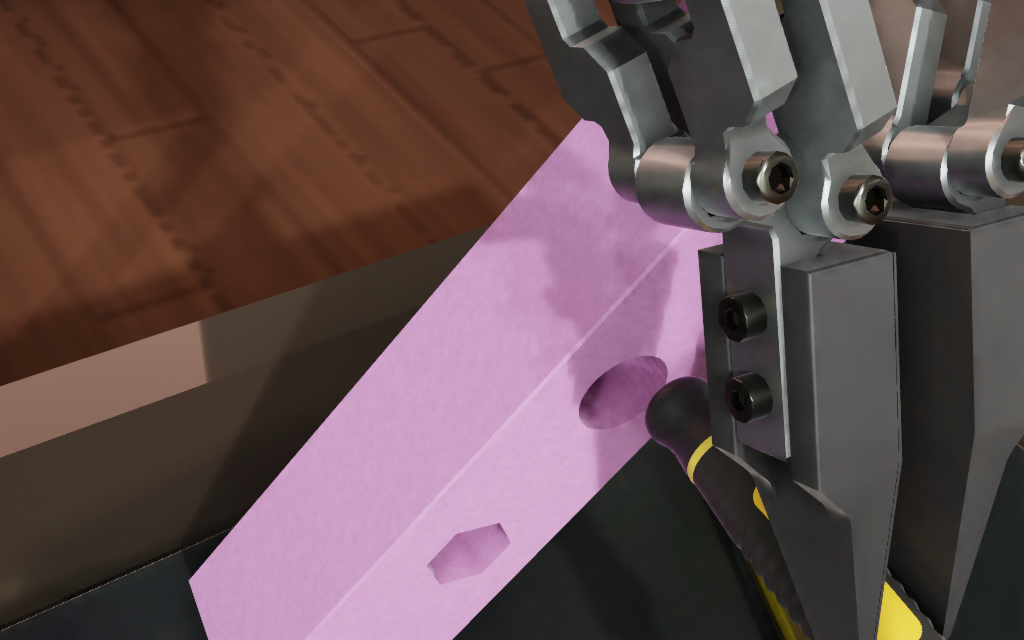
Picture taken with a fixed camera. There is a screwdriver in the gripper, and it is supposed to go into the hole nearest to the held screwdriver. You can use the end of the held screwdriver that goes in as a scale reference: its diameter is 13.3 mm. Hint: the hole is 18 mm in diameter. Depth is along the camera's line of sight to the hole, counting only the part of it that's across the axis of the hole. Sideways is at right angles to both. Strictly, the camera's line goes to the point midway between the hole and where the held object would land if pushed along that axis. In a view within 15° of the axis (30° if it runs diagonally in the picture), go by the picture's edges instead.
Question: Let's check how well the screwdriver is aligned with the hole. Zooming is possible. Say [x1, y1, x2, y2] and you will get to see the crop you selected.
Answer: [390, 180, 750, 540]
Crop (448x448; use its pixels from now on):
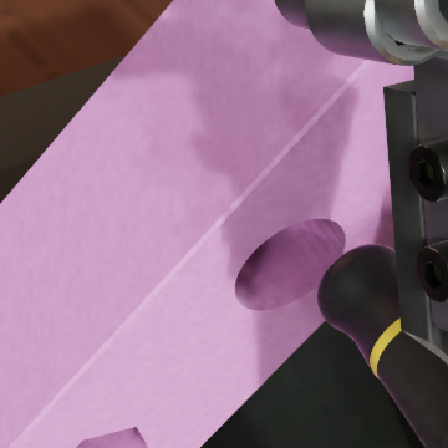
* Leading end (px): (349, 272)
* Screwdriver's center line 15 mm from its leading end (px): (415, 349)
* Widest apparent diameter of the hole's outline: 127 px
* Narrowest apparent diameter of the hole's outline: 67 px
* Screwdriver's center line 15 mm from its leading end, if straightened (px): (412, 355)
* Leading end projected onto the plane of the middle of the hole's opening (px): (307, 216)
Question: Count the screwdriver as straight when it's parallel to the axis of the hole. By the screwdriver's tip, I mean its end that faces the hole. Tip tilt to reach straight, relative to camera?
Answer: 3.3° toward the camera.
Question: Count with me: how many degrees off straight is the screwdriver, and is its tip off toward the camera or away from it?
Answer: 3.3 degrees, away from the camera.
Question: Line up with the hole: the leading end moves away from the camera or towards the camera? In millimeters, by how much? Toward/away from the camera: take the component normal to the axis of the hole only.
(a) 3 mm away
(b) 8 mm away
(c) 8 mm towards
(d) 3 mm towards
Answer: b
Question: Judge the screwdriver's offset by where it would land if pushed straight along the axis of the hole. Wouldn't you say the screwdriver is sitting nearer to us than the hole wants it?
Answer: Yes
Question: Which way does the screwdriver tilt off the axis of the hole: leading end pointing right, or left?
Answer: Left
